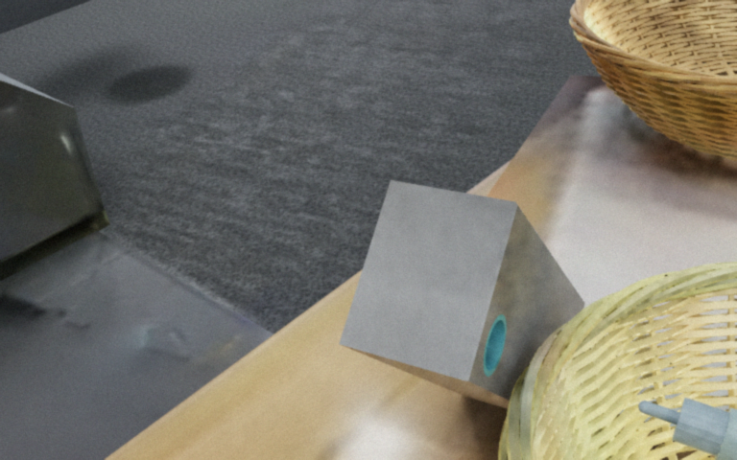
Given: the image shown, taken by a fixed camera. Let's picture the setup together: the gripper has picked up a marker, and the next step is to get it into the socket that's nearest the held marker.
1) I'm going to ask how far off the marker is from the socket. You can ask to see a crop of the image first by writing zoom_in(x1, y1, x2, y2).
zoom_in(287, 10, 737, 460)
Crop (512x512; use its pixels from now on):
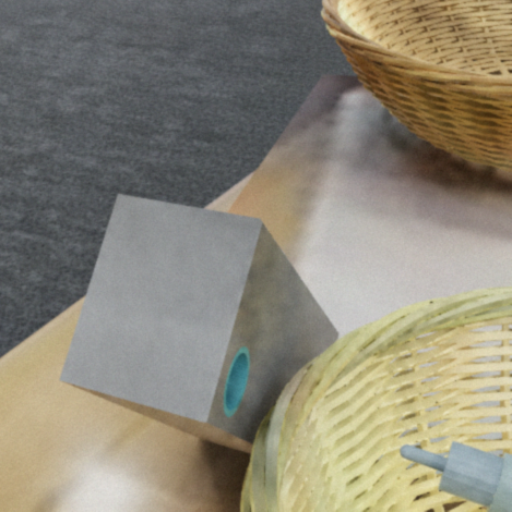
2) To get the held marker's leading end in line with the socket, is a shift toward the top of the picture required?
Yes
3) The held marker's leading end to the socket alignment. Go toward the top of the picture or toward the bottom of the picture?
Up
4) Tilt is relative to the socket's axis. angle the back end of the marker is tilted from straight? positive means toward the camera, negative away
-5°
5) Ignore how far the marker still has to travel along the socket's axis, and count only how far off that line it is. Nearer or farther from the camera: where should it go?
farther
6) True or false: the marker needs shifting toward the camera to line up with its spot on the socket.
False
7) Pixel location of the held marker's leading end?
[400, 449]
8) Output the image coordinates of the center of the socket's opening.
[236, 381]
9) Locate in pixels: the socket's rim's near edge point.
[228, 379]
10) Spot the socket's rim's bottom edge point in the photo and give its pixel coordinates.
[229, 410]
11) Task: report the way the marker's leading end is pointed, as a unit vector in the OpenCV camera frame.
[-0.88, -0.27, 0.38]
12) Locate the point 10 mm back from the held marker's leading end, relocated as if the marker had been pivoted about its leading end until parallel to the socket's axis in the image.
[457, 465]
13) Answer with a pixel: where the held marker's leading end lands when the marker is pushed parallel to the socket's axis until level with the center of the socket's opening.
[227, 401]
